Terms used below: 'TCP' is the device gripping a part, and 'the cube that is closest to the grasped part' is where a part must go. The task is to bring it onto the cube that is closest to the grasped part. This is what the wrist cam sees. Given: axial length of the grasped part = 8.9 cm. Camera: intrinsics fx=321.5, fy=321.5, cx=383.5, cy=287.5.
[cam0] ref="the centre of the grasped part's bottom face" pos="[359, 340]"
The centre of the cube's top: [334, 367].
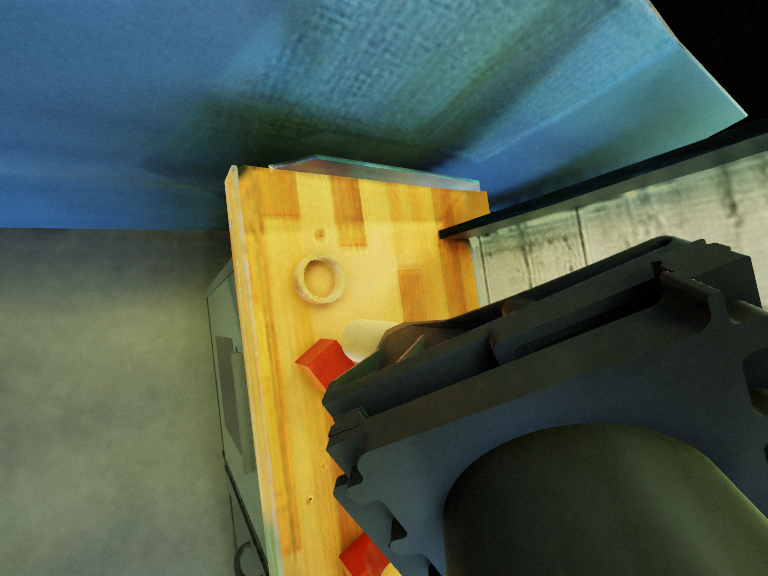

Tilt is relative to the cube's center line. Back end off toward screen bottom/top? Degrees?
Toward screen bottom, 4.2°
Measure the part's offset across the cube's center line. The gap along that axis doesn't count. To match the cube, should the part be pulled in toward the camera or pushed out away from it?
Pulled in
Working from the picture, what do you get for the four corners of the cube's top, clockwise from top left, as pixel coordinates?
[307, 366], [336, 339], [358, 368], [331, 396]
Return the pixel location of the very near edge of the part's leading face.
[341, 336]
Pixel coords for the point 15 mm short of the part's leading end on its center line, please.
[370, 342]
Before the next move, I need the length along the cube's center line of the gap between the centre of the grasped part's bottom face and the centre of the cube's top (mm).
21
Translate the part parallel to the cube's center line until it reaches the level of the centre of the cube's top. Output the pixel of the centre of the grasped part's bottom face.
[346, 339]
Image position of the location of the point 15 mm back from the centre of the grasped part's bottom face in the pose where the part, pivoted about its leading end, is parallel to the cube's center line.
[370, 340]
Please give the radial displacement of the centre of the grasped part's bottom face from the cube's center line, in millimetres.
22
